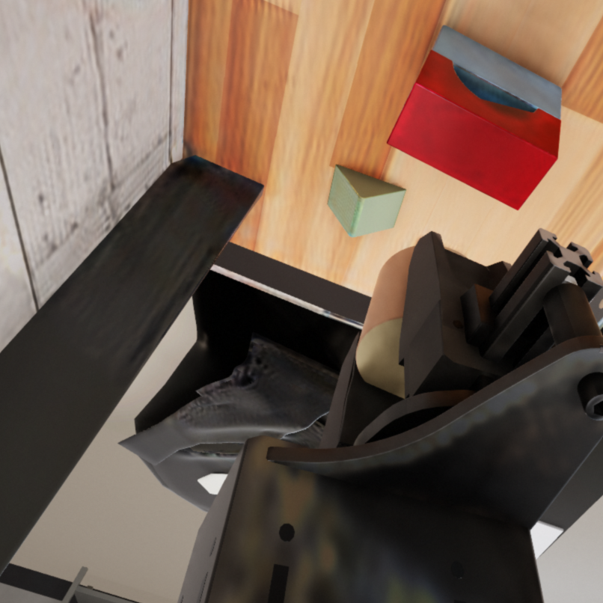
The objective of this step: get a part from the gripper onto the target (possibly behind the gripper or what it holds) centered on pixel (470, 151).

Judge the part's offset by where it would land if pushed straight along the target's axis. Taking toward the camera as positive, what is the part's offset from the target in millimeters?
9 mm
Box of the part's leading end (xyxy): [377, 243, 485, 329]
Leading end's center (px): (431,288)
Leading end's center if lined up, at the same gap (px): (429,312)
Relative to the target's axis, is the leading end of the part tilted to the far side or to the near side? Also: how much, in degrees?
Far side, 9°
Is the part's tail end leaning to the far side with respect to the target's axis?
No
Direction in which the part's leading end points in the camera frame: [0.10, -0.58, 0.81]
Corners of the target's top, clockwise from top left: (414,83), (558,158), (518,211), (385,145)
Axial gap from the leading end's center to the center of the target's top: 83 mm
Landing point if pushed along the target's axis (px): (472,130)
